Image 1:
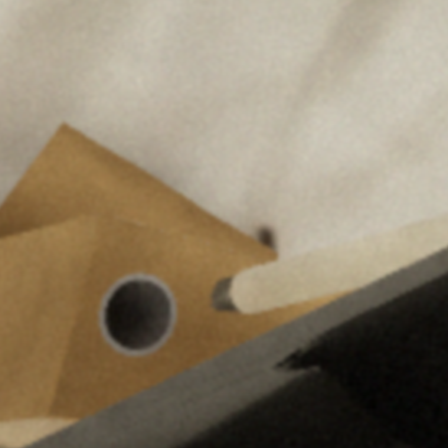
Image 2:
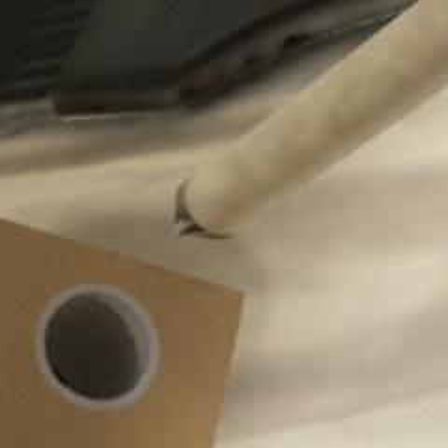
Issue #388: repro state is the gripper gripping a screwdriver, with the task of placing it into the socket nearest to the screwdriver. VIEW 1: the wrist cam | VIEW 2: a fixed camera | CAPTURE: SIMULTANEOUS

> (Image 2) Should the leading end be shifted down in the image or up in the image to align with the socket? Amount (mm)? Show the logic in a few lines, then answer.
Leading end at [182, 227], socket at [97, 346]
Gap along the axis ≈ 22.7 mm
Pushed straight in, it lands at [91, 303]
Its miss has a component of 43.0 px up in the image
Scale that way ≈ 12.77 px/mm
Offset = 43.0 / 12.77 = 3.4 mm
Answer: Down, 3.4 mm
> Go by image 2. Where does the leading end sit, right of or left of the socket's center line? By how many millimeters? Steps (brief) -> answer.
Leading end at [182, 227], socket at [97, 346]
Gap along the axis ≈ 22.7 mm
Pushed straight in, it lands at [91, 303]
Its miss has a component of 4.4 px left
Scale that way ≈ 12.66 px/mm
Offset = 4.4 / 12.66 = 0.3 mm
Answer: Left, 0.3 mm
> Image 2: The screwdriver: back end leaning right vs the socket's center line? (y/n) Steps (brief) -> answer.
Leading end at [182, 227]
30 mm back along its center line: [363, 97]
If it were straight, that would be at [339, 95]
The difference has a component of 23.9 px right
At about 16.29 px/mm, that's 23.9 / 16.29 = 1.5 mm
Its back end leans asin(1.5 / 30) = 3° that way, so its leading end points left
Answer: Yes
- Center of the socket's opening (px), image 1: [138, 314]
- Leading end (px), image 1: [215, 300]
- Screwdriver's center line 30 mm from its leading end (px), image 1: [379, 257]
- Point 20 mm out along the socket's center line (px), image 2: [177, 284]
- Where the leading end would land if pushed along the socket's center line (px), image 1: [111, 318]
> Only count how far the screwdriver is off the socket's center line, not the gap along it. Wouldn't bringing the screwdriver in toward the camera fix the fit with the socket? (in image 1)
No
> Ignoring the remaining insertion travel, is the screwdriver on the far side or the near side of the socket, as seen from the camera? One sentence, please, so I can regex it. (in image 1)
It is on the near side.
